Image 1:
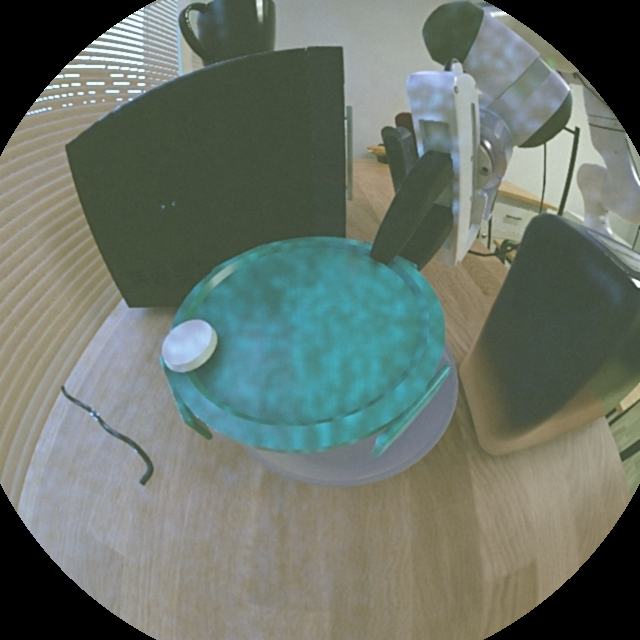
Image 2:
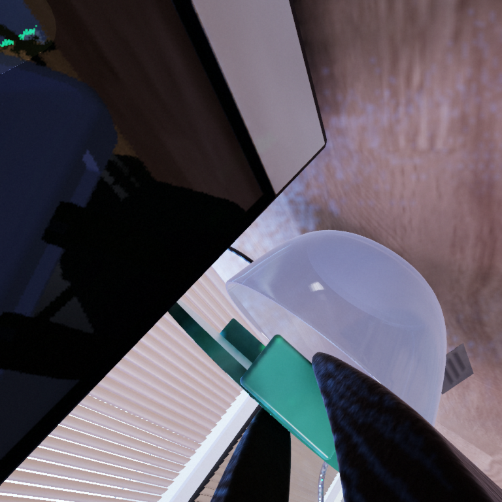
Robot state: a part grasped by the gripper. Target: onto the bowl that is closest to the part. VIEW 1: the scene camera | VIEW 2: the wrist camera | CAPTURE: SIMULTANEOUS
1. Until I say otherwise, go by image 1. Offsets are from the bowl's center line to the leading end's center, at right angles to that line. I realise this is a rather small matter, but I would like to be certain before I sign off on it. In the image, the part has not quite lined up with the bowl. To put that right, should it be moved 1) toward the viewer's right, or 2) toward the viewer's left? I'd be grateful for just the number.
1
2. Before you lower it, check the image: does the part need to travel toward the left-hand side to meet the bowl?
No
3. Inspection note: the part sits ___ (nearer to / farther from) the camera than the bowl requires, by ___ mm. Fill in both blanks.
Farther from, 12.1 mm
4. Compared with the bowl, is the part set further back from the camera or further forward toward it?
Further back
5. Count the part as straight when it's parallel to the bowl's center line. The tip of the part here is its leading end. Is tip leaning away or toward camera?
away
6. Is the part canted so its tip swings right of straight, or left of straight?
Right
